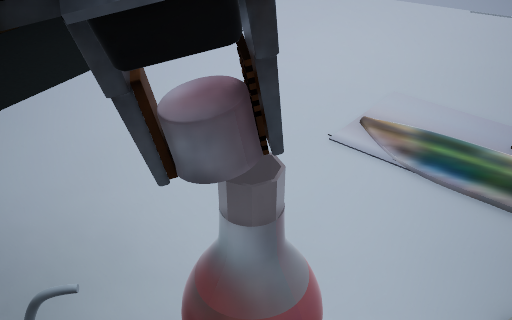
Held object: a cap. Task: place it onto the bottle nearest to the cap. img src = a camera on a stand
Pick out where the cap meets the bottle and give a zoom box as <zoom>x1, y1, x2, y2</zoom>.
<zoom>110, 0, 370, 260</zoom>
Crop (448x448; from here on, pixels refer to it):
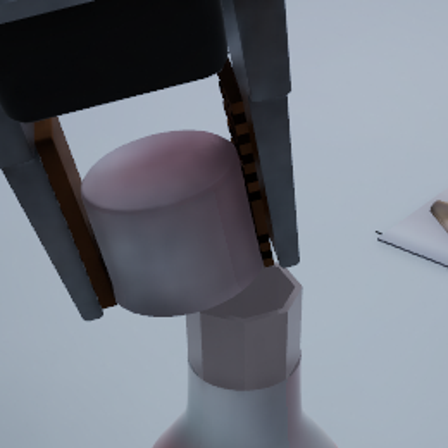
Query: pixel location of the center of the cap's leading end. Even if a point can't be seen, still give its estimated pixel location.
(186, 265)
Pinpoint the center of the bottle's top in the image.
(243, 287)
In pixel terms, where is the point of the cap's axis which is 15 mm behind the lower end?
(167, 200)
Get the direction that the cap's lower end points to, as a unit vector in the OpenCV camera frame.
[0.19, 0.79, 0.58]
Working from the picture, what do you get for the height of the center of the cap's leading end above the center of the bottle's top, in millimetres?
8.4 mm
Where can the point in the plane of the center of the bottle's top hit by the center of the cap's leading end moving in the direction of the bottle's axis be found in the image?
(188, 299)
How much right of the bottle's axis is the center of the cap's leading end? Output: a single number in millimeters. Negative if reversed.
-11.4
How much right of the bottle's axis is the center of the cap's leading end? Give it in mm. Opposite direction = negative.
-11.4
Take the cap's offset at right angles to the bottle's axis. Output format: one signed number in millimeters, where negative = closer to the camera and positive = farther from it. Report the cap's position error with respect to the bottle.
-3.8
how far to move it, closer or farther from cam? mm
farther, 3.8 mm
